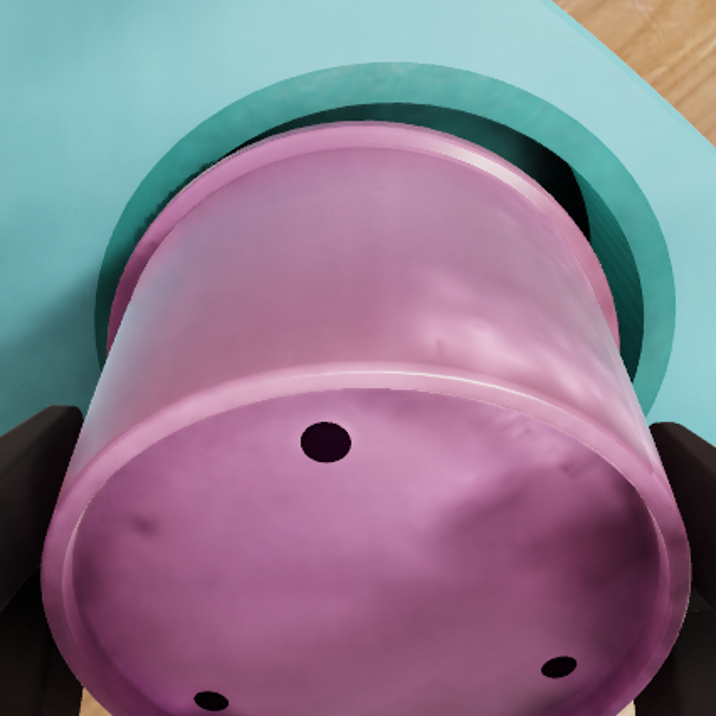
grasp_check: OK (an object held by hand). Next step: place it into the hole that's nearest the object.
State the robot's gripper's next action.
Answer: Swing the object's tail end 4.2 deg away from the camera, pivoting on its leading end. Move the object 3.2 mm right. Then push it straight in.
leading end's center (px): (363, 375)
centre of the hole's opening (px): (389, 365)
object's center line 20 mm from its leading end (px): (364, 481)
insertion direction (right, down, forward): [-0.05, -0.59, 0.80]
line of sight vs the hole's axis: 33.9 deg
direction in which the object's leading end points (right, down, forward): [-0.03, -0.53, 0.84]
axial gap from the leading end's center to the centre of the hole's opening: 3.9 mm
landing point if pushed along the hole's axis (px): (362, 357)
